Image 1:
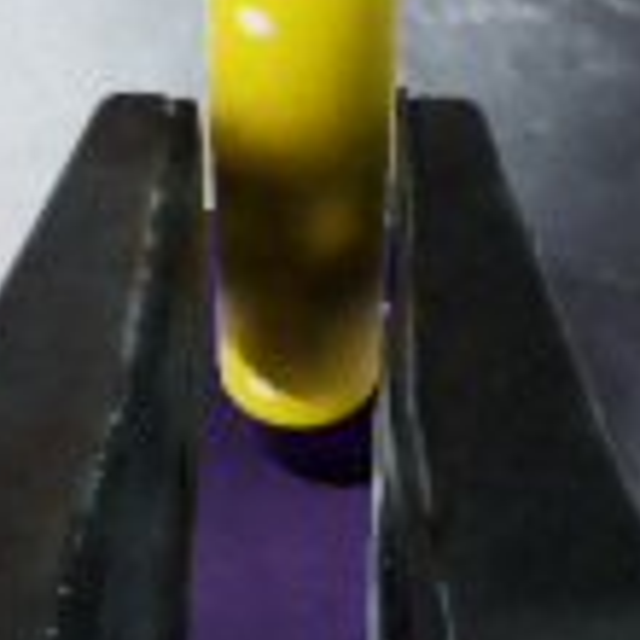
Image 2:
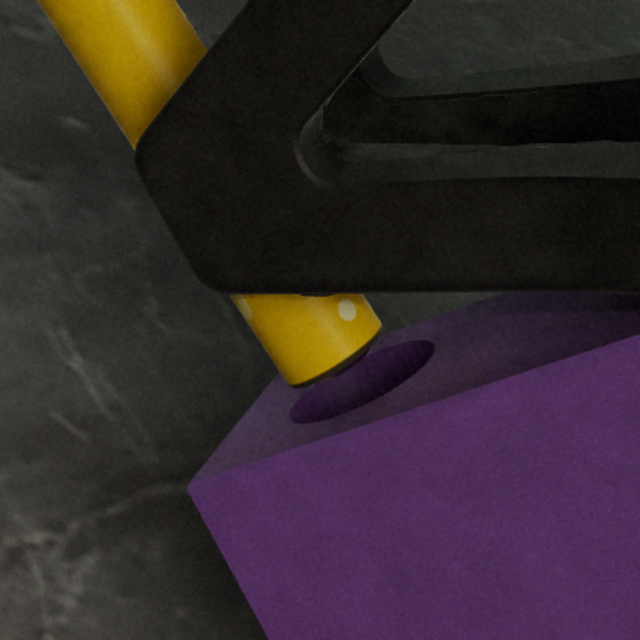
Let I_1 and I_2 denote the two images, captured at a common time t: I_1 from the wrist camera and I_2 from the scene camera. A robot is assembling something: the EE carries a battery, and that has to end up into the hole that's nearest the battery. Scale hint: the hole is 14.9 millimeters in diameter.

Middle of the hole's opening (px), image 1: (351, 390)
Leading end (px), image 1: (299, 375)
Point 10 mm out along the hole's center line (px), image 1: (352, 318)
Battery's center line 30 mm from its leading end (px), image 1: (300, 68)
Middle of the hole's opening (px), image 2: (361, 381)
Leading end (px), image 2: (342, 365)
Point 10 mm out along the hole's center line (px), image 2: (313, 287)
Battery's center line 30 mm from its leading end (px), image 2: (159, 83)
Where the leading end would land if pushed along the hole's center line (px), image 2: (356, 394)
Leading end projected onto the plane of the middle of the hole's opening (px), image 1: (300, 395)
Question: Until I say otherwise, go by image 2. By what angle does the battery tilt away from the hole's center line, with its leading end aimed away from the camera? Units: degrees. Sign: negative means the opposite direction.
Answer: -3
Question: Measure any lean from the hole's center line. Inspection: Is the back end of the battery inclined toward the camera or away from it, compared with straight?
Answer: The back end is inclined 3° away from the camera.
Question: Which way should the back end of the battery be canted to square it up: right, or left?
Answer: It should be canted right.
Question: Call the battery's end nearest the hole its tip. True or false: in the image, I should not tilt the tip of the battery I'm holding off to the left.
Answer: False
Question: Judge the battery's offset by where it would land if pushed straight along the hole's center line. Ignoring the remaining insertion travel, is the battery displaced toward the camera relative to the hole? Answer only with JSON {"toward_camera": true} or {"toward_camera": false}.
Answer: {"toward_camera": true}
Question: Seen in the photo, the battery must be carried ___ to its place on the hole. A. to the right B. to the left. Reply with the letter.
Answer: A
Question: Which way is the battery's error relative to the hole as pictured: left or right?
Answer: Left
